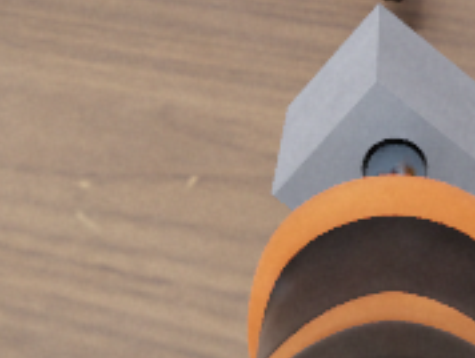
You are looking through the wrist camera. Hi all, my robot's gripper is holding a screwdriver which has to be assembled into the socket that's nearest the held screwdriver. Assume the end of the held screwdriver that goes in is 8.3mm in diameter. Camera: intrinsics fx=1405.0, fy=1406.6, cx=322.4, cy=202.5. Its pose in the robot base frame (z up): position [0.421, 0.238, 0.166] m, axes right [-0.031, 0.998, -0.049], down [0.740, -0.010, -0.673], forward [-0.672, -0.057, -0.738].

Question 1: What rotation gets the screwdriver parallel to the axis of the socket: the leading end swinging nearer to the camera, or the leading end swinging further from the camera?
Nearer
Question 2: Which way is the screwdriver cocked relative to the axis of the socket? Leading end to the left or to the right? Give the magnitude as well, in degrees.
0.0 degrees
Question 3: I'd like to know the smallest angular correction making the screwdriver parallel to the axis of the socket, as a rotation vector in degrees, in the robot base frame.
[0, 6, 0]
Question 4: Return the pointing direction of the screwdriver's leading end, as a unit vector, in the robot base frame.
[-0.88, 0.00, -0.47]
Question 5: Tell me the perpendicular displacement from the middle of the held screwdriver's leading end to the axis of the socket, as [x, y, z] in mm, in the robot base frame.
[0.1, -0.1, -0.2]
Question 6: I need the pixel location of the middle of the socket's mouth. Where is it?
[394, 168]
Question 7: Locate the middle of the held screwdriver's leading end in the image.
[395, 170]
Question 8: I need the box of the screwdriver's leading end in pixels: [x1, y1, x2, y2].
[366, 143, 424, 197]
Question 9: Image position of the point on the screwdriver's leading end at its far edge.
[395, 197]
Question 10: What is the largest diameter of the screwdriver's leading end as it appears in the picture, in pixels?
57 px
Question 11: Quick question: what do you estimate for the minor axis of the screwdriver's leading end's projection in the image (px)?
54 px
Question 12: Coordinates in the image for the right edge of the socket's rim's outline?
[428, 168]
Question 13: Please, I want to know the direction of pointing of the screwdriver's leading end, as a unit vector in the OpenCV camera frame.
[0.05, -0.33, 0.94]
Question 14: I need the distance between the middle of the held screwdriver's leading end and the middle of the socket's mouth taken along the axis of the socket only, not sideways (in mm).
1.1 mm
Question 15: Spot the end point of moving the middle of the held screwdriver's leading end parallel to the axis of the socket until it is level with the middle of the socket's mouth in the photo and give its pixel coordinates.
[395, 167]
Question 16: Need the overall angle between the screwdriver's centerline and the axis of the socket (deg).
5.8 degrees
